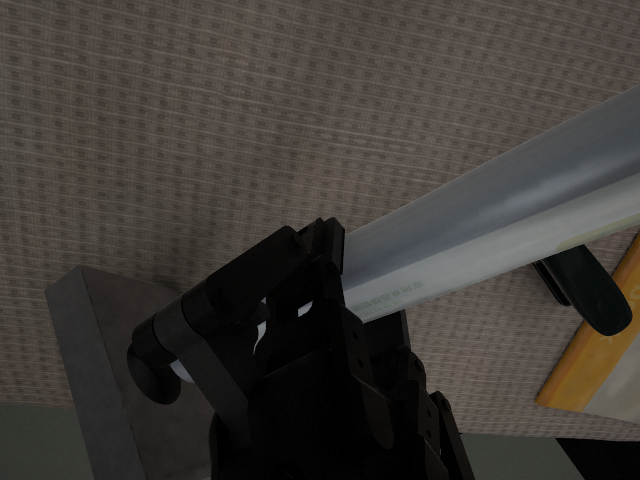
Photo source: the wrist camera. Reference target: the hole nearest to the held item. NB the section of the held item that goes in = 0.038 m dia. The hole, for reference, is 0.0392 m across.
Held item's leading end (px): (193, 349)
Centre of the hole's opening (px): (155, 370)
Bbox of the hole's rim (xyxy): [126, 339, 180, 404]
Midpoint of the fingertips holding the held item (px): (350, 275)
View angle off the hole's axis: 57 deg
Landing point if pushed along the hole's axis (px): (169, 365)
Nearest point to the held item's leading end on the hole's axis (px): (180, 353)
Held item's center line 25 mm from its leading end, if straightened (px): (228, 325)

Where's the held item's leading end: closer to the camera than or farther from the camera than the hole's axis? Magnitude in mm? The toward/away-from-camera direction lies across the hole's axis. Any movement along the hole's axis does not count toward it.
14 mm farther

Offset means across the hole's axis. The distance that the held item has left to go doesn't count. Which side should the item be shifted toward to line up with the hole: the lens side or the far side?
the lens side

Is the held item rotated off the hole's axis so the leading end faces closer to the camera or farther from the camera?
Farther

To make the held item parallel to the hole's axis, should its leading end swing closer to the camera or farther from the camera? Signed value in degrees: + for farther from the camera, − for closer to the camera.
-24

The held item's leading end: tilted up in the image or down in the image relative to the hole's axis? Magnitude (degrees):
7 deg up

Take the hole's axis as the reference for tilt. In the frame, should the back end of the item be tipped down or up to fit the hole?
up
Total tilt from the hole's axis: 25 deg
